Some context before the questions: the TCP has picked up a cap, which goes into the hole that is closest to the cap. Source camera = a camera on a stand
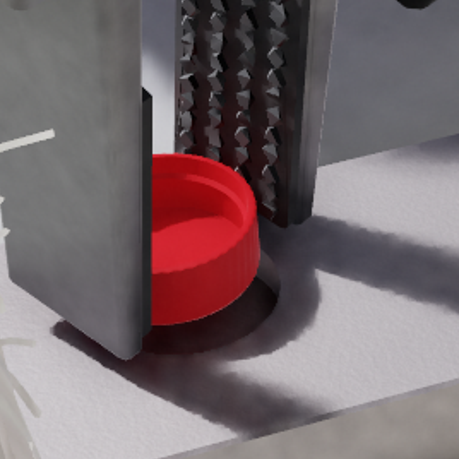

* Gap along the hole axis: 3 mm
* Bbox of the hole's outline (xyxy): [86, 228, 280, 354]
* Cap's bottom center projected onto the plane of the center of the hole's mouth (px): (167, 279)
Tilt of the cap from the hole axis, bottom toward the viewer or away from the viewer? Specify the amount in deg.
0°
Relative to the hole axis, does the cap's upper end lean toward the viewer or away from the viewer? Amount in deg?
0°
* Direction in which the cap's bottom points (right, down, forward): [0.04, 0.76, 0.65]
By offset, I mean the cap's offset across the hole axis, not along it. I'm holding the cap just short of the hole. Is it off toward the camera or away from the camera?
It's off away from the camera.
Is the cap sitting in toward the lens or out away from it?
out
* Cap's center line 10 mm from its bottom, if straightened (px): (160, 217)
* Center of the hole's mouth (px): (183, 289)
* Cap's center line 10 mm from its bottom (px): (160, 217)
